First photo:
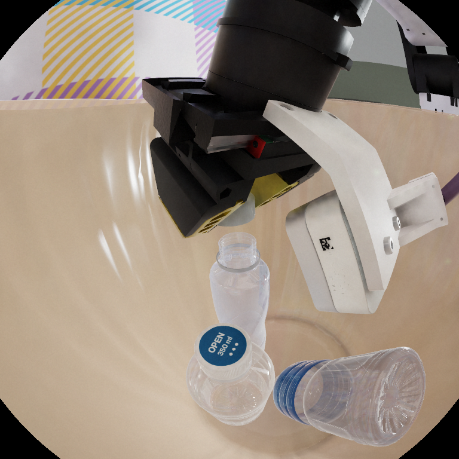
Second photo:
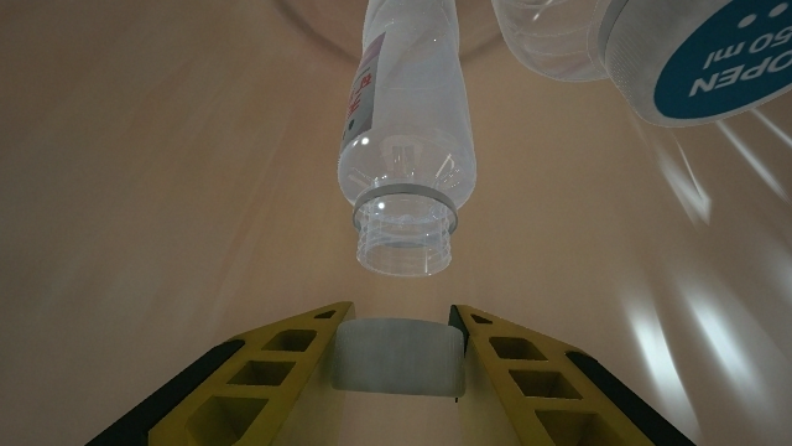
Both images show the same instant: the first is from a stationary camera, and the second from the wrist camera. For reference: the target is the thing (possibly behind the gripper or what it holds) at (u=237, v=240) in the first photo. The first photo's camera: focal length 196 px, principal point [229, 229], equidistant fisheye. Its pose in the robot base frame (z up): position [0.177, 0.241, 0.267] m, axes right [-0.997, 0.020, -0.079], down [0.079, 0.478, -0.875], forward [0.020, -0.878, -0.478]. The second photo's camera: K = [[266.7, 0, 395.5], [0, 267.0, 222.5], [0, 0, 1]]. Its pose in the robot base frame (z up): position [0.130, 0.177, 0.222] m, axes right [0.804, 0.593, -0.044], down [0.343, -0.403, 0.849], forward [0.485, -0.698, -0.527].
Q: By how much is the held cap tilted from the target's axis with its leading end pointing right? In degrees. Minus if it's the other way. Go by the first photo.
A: -1
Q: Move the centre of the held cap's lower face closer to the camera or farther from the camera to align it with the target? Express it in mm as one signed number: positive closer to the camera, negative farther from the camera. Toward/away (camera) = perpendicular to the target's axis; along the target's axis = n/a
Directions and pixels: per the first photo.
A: 4.5
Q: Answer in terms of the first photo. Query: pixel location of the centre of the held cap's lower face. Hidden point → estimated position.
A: [231, 215]
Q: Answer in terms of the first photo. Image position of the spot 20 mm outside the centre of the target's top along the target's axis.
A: [235, 216]
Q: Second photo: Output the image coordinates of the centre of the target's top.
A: [403, 261]
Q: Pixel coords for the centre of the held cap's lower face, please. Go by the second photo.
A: [399, 332]
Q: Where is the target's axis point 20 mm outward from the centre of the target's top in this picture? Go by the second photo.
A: [401, 331]
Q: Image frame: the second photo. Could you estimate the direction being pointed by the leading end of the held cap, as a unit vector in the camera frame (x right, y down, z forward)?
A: [0.05, -0.85, 0.53]
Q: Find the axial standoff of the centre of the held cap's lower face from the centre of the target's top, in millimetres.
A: 19.2 mm
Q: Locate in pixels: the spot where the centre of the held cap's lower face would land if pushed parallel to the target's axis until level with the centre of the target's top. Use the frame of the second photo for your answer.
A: [402, 268]
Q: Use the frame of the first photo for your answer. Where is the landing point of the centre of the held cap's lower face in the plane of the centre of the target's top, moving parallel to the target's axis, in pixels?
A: [233, 238]
